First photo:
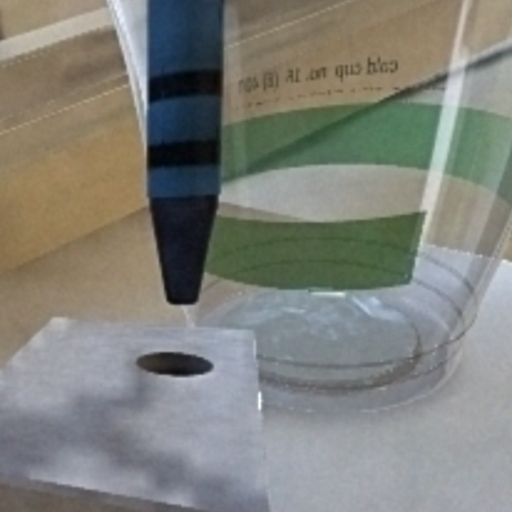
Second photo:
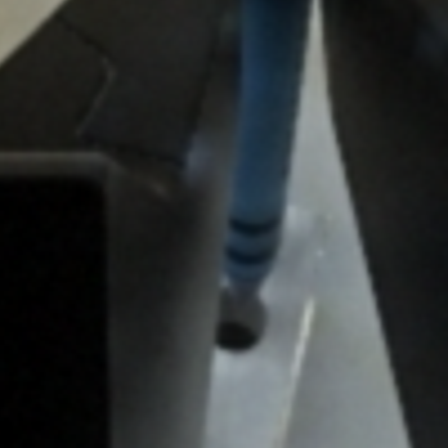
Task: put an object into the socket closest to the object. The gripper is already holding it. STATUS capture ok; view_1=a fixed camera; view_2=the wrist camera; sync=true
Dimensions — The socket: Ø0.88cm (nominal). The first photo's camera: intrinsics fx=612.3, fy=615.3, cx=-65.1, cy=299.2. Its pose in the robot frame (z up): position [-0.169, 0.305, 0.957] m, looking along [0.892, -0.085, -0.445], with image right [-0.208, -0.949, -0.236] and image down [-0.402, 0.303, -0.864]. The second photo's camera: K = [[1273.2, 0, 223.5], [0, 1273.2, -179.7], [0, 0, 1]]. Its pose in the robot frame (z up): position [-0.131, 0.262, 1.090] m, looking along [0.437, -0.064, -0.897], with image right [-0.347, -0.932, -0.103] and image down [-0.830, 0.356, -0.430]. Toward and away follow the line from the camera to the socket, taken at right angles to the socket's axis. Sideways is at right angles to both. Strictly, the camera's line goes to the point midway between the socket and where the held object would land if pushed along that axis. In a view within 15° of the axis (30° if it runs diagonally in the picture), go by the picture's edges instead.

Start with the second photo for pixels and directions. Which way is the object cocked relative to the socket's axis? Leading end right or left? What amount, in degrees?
Right, 1.3 deg
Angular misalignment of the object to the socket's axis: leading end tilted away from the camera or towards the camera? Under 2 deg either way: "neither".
Towards
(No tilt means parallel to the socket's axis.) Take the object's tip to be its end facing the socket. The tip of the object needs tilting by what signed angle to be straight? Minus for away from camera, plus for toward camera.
-3.8°
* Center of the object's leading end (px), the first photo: (182, 303)
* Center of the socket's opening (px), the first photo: (173, 363)
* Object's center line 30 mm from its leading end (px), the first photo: (184, 34)
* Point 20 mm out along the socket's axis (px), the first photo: (179, 193)
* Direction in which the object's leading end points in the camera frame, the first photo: [0.05, 0.99, 0.15]
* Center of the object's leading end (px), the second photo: (243, 292)
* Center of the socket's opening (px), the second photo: (234, 318)
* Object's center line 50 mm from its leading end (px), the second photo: (264, 69)
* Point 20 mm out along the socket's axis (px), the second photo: (242, 257)
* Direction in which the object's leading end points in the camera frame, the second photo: [-0.03, 0.71, 0.70]
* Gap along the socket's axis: 0.0072 m
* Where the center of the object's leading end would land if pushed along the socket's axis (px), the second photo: (240, 313)
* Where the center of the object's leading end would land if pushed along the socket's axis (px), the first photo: (179, 361)
